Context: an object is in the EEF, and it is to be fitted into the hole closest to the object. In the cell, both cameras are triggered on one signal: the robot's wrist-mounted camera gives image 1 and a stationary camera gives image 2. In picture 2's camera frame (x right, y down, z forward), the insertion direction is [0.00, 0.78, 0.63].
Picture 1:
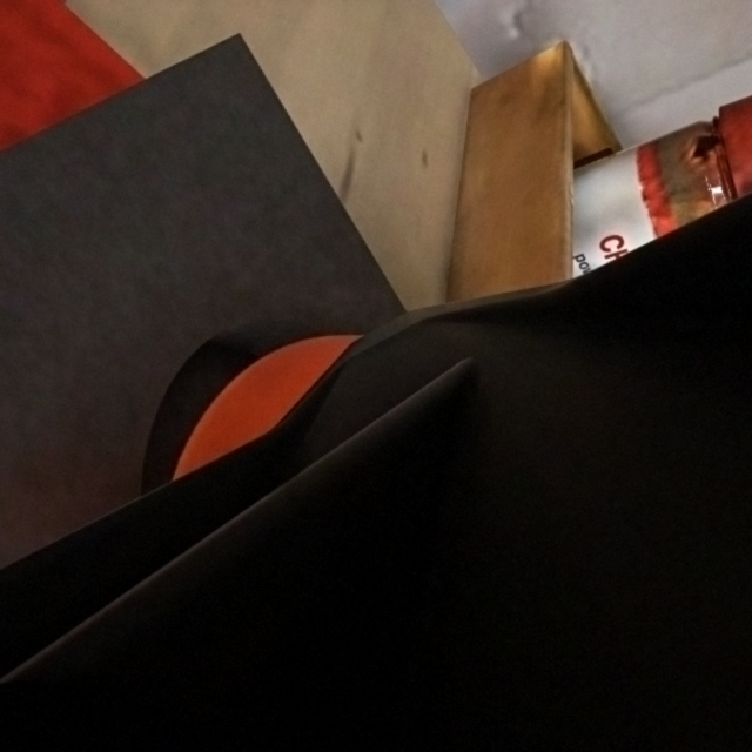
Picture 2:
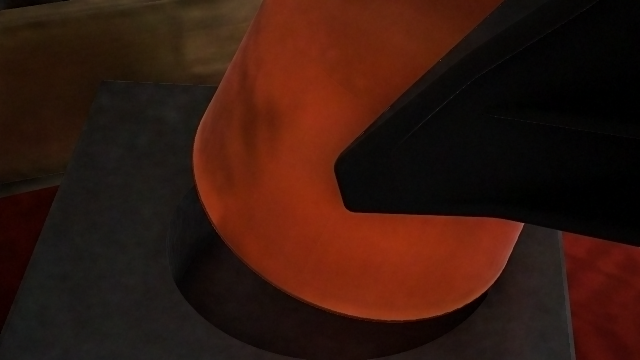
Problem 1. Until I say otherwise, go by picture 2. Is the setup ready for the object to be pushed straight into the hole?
No. Tilt the object's back end 15° to the left and 9° away from the viewer, pivoting on its leading end. Move the object 4.9 mm to the left and 4.6 mm toward the viewer. Then slide it straight in.
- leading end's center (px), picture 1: (357, 531)
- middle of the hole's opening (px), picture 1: (307, 501)
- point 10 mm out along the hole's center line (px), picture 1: (346, 495)
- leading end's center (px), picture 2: (356, 183)
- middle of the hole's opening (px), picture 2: (333, 236)
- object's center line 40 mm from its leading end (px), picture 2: (415, 52)
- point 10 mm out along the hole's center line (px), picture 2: (333, 202)
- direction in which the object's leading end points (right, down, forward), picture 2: [-0.27, 0.64, 0.72]
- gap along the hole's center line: 11.8 mm
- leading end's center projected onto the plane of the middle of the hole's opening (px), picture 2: (355, 224)
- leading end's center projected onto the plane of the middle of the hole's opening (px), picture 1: (311, 535)

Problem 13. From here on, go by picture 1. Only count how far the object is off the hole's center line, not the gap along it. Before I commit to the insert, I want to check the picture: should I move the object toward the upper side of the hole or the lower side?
Move it toward the upper side in the picture.
